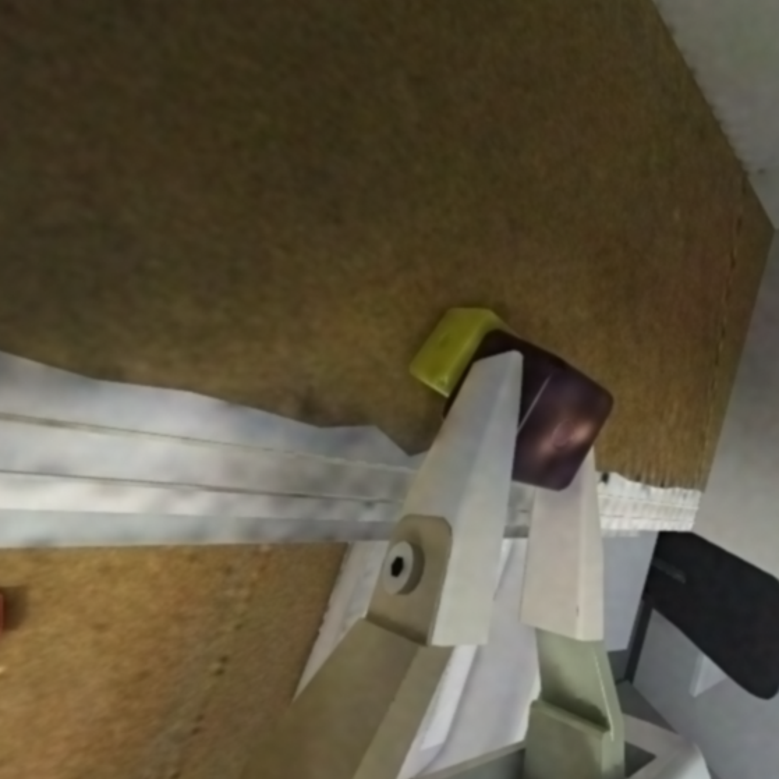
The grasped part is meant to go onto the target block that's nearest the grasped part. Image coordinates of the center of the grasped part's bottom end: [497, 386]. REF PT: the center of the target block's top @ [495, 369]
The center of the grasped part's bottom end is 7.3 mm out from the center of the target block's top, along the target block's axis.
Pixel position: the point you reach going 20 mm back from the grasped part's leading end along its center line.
[530, 410]

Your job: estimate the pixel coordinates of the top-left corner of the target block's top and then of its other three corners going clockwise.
[489, 308], [542, 356], [502, 426], [438, 384]

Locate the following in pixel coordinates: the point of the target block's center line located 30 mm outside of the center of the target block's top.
[546, 383]

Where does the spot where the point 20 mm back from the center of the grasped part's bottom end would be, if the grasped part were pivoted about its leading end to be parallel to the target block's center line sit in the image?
[531, 398]

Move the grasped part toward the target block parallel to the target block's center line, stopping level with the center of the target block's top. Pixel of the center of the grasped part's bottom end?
[487, 382]

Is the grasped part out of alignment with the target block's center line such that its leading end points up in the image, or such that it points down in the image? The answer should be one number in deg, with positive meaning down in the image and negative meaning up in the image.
-11

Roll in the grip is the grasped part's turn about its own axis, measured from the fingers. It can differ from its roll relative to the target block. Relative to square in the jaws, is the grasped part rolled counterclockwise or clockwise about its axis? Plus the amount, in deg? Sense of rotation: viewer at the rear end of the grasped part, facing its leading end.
counterclockwise, 8 deg

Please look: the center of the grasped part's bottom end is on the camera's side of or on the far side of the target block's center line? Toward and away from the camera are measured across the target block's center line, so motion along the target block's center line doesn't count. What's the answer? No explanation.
camera's side

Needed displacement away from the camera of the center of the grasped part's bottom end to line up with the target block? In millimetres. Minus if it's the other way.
+2.1

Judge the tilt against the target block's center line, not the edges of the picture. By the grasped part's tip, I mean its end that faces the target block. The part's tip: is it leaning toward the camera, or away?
toward

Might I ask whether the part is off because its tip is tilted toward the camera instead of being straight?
Yes

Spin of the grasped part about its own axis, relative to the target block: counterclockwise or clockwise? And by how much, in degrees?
counterclockwise, 9 deg

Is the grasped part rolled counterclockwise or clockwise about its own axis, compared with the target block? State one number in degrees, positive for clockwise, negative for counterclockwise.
-9

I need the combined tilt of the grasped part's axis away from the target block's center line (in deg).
12 deg
